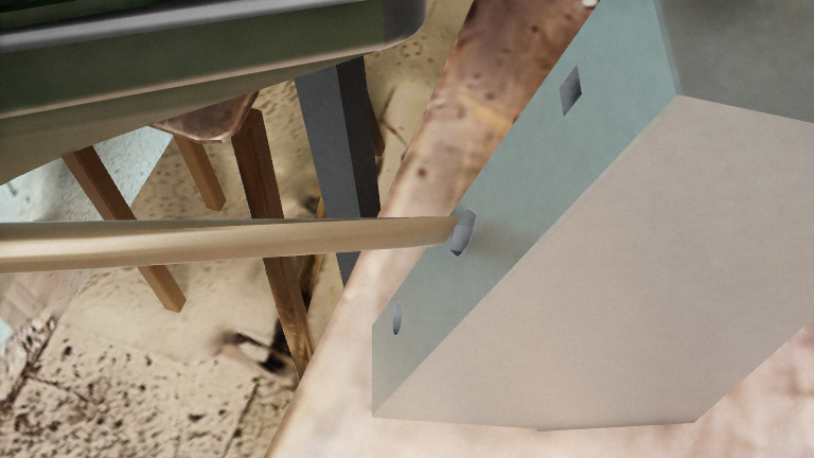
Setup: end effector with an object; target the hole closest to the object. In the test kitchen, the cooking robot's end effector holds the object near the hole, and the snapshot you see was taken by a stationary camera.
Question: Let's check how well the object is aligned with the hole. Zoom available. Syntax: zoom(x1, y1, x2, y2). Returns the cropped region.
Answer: zoom(230, 90, 530, 390)
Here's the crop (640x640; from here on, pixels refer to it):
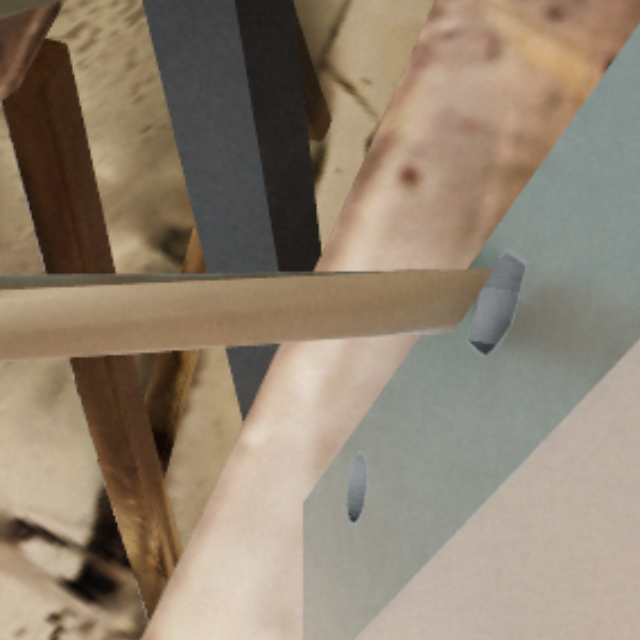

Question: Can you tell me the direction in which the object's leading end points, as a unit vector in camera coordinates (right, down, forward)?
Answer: [0.95, -0.03, 0.31]

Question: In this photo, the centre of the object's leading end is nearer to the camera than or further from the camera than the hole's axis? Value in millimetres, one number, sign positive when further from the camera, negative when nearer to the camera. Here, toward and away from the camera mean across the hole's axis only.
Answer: -1.9

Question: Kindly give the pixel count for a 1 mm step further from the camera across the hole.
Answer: 3.4

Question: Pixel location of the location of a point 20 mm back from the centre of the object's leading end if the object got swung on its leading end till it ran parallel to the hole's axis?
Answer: [273, 273]

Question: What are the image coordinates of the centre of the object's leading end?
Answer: [471, 301]

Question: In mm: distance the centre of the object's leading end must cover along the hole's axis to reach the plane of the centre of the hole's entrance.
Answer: 3.2 mm

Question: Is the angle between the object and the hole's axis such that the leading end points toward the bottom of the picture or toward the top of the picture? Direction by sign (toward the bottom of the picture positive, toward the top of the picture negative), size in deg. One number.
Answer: -9.5

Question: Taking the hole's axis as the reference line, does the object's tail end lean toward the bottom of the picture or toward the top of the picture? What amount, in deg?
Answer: 9.5° down

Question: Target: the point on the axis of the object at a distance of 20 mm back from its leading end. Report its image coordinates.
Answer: [273, 308]

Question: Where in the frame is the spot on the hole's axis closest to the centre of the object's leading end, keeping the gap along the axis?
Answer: [465, 300]

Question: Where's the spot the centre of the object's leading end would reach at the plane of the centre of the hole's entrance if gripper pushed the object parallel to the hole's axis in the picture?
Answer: [502, 305]

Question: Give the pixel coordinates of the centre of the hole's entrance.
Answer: [495, 304]

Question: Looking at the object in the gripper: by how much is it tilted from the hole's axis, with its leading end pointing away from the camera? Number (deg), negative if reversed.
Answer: 3.0

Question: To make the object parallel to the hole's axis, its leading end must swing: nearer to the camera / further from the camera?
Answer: Nearer
